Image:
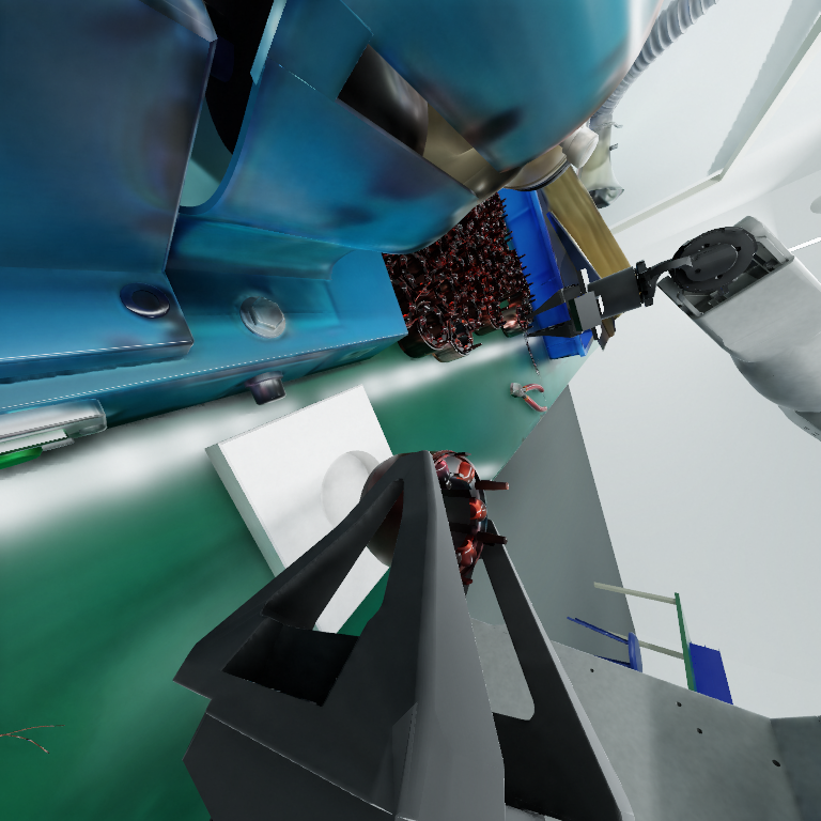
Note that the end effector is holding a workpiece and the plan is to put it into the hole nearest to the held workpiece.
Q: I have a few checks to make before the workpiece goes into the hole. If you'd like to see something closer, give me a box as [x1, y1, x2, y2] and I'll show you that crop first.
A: [170, 320, 520, 670]
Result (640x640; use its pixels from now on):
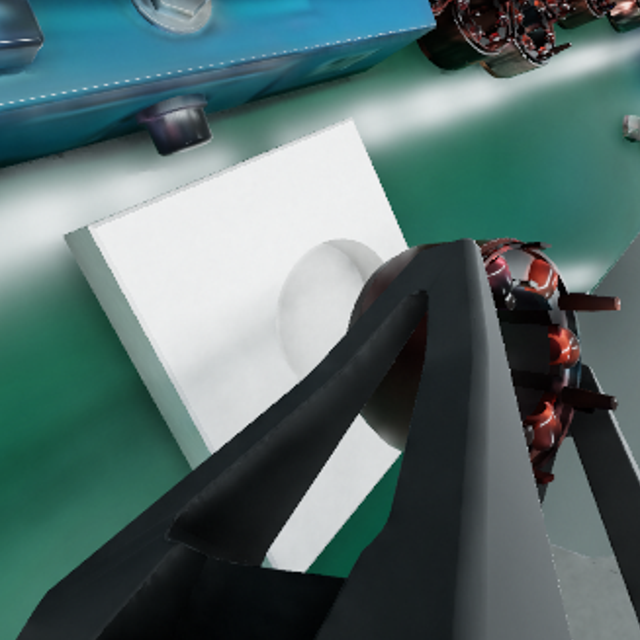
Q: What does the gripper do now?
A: Shift the workpiece 7 mm toward the top of the picture and 12 mm further from the camera. Then slide it straight in.
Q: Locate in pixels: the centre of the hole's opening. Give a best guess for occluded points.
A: (343, 311)
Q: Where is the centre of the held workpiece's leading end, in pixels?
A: (419, 341)
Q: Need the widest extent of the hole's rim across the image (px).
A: 153 px
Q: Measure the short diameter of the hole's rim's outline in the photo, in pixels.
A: 120 px
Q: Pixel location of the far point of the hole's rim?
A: (397, 315)
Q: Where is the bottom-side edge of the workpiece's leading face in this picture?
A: (411, 441)
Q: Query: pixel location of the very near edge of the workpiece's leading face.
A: (345, 339)
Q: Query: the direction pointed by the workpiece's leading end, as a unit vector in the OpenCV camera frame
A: [-0.72, 0.16, 0.67]
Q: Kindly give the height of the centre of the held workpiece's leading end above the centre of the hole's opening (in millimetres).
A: 51 mm
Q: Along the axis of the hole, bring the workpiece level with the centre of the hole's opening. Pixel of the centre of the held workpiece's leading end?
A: (309, 332)
